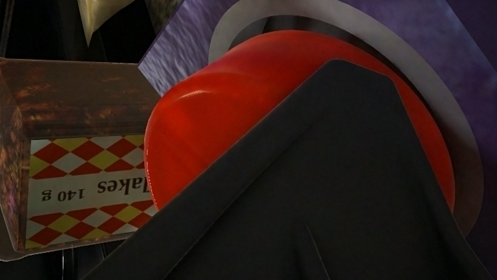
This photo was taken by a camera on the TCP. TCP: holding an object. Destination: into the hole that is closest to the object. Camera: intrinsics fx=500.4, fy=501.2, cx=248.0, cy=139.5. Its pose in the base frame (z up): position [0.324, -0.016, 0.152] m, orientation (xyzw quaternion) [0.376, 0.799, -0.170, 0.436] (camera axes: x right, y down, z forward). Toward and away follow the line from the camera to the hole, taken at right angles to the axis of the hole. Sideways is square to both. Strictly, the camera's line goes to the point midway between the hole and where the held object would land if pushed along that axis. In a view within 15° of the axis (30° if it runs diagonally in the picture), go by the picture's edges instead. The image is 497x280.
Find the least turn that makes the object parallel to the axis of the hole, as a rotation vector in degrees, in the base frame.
[3, 11, -6]

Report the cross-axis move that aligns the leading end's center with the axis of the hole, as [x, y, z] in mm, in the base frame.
[0.3, -2.1, 0.8]

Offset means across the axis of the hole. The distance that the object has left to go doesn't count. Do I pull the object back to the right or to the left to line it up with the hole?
left

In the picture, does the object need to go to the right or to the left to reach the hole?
It needs to go to the left.

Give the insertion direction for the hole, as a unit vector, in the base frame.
[-0.36, -0.38, -0.85]

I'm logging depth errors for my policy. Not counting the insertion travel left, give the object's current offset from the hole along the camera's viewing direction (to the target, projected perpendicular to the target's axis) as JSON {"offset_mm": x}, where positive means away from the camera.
{"offset_mm": -0.9}

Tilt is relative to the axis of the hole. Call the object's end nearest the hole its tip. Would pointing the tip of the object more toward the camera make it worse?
No

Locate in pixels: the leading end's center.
[312, 163]

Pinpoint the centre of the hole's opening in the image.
[322, 139]

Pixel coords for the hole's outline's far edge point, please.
[277, 186]

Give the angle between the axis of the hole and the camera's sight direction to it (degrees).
53

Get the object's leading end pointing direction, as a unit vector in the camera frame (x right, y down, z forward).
[0.57, -0.46, 0.68]

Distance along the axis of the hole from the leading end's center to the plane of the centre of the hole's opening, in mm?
6.9 mm

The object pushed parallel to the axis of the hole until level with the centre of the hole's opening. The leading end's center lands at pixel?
[331, 144]
